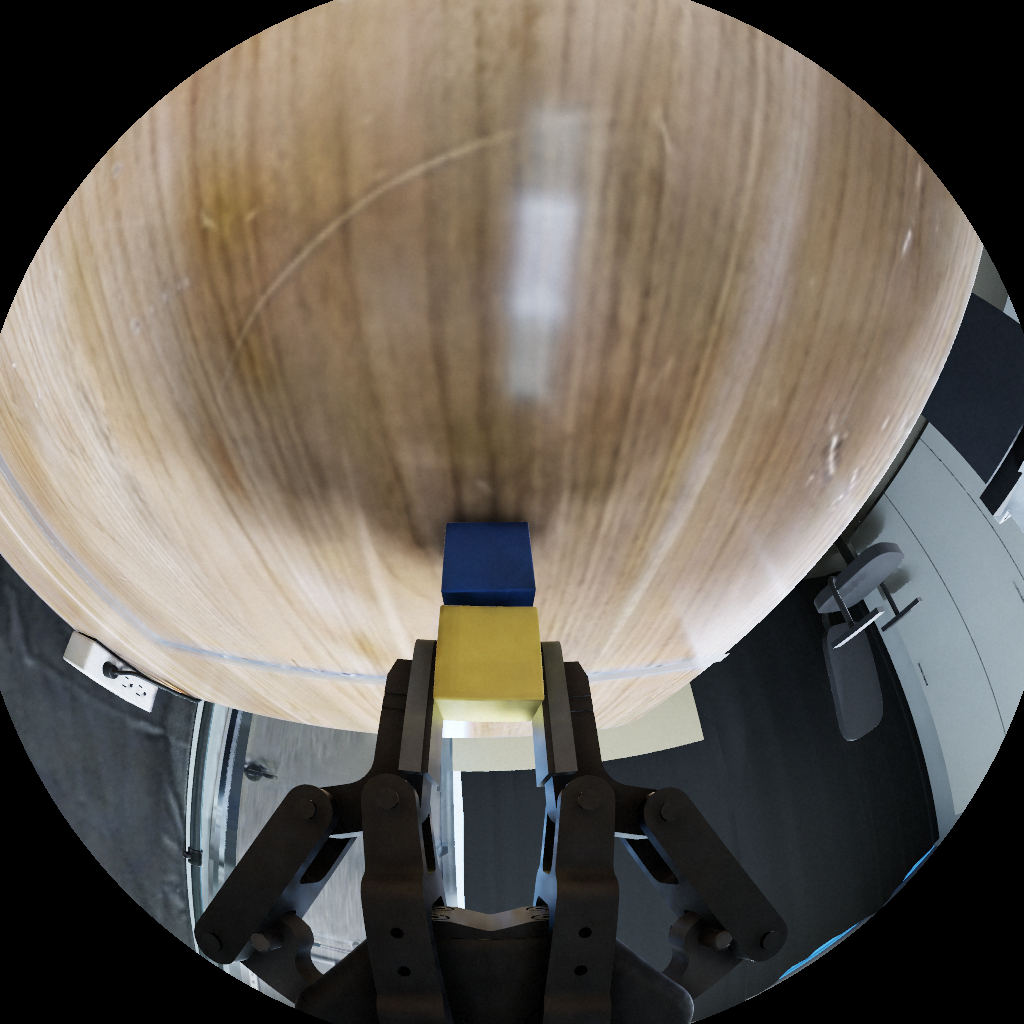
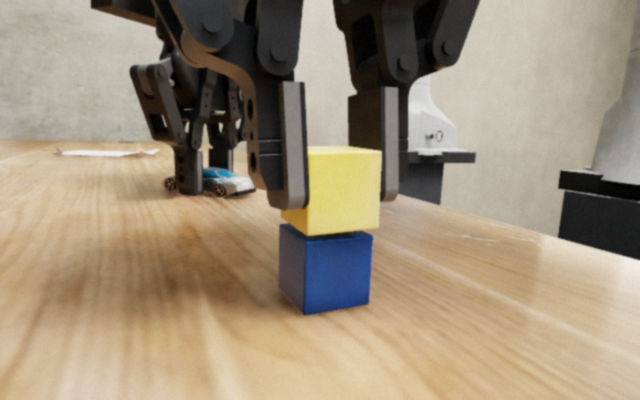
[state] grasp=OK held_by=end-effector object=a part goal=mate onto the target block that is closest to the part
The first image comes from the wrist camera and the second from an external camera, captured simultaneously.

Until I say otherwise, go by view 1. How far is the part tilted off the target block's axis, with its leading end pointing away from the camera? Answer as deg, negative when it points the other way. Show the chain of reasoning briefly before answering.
If it were straight, the part would be seen about 63° from end-on
It's seen about 64° from end-on
Its tail end leans 64 - 63 = 1° farther from the camera, so its leading end points closer to the camera
So: -1
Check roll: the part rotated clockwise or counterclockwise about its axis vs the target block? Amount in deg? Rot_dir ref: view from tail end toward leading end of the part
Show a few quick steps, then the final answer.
Across its leading end, its midline runs from [443, 625] to [532, 627]
Matched to the target block, that would run from [443, 626] to [532, 626]
So it's rolled about 1° clockwise
So: Clockwise, 1°
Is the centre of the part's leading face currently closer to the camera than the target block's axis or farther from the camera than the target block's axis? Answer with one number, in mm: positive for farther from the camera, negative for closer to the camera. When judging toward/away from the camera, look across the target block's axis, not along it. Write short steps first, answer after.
View 1: leading end at [488, 626], target block at [488, 614]
View 2: leading end at [327, 223], target block at [324, 229]
Let g be the gap along the axis, d the offset away from view 1's camera, and s the offset to the right in view 1
s ≈ -0.3 mm
In view 1 it looks 3.7 mm out along the axis: 0.88 g + 0.48 d = 3.7
In view 2 it looks 2.1 mm out along the axis: 0.97 g - 0.22 d + 0.11 s = 2.1
Solving: g = 2.8 mm, d = 2.6 mm
So: 2.6
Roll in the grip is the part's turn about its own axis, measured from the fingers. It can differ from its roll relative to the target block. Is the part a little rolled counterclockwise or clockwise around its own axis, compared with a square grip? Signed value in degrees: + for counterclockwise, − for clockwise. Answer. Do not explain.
-1
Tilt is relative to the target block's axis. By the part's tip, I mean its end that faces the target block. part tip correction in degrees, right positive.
-2
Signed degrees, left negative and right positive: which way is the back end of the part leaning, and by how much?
-2°
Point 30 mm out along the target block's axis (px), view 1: [492, 715]
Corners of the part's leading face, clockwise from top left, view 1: [439, 603], [538, 605], [527, 644], [447, 643]
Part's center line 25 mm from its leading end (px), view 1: [488, 709]
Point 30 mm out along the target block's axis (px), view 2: [328, 143]
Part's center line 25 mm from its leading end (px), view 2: [328, 150]
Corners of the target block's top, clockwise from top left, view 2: [278, 223], [339, 219], [374, 235], [305, 241]
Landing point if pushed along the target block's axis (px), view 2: [327, 230]
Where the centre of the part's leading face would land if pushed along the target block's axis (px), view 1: [487, 618]
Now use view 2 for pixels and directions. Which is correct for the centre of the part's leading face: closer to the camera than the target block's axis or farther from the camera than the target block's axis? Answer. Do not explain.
Closer
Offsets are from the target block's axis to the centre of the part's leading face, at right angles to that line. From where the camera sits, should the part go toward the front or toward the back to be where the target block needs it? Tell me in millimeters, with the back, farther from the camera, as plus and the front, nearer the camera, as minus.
+2.4 mm
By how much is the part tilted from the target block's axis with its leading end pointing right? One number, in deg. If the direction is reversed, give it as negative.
1
